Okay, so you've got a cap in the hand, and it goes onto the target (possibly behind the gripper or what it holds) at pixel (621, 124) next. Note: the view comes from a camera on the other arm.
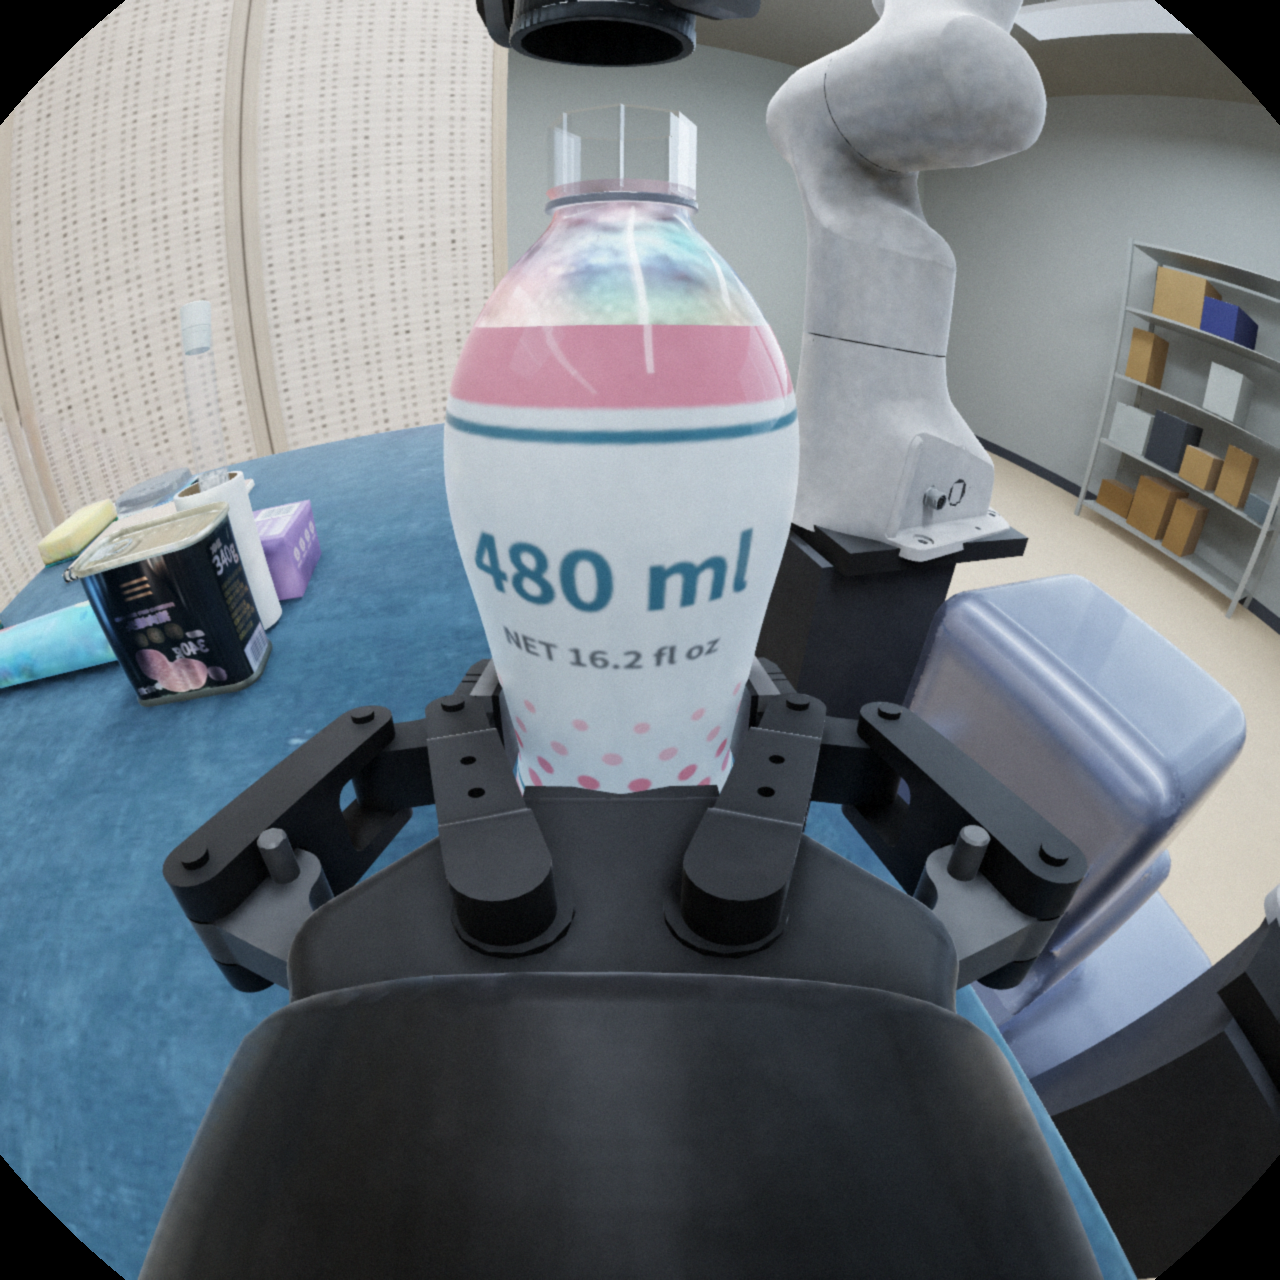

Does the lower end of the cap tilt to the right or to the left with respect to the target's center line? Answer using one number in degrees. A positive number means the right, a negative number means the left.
-3

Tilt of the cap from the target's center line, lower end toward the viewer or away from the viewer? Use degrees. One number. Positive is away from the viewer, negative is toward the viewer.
+6

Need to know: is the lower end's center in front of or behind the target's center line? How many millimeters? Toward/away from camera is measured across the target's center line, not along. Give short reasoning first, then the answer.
Lower end at (602, 44), target at (621, 124)
Gap along the axis ≈ 15.4 mm
Pushed straight on, it lands at (600, 117)
Its miss has a component of 6.4 px toward the viewer
Scale that way ≈ 1.52 px/mm
Offset = 6.4 / 1.52 = 4.2 mm
=> In front, 4.2 mm

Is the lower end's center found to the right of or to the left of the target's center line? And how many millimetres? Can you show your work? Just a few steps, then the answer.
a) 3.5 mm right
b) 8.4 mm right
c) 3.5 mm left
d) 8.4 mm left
Lower end at (602, 44), target at (621, 124)
Gap along the axis ≈ 15.4 mm
Pushed straight on, it lands at (600, 117)
Its miss has a component of 20.9 px to the left
Scale that way ≈ 5.89 px/mm
Offset = 20.9 / 5.89 = 3.5 mm
=> c
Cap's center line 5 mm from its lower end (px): (604, 21)
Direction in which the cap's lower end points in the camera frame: [-0.06, 0.76, 0.65]
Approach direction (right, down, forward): [-0.01, 0.82, 0.58]
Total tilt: 6°
